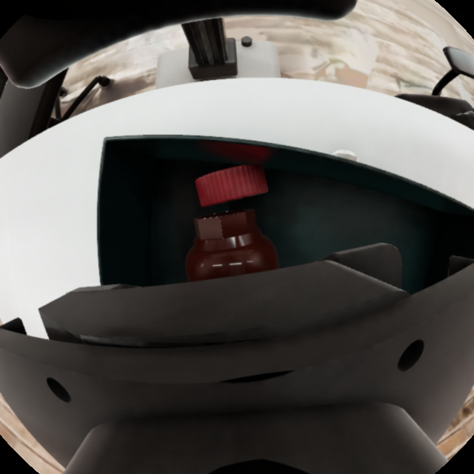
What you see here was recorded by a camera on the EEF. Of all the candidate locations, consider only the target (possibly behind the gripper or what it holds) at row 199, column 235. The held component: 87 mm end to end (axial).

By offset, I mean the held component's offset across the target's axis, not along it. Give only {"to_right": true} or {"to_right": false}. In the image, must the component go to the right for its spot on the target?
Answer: {"to_right": true}

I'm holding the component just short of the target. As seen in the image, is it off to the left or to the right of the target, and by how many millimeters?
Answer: To the left, 7 mm
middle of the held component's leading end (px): (223, 213)
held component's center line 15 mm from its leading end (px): (228, 244)
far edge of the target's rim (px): (234, 199)
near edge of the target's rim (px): (236, 199)
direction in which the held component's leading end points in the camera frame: [-0.15, -0.97, -0.18]
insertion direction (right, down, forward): [-0.23, -0.95, -0.19]
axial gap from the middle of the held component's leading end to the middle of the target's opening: 5 mm
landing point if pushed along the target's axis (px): (220, 203)
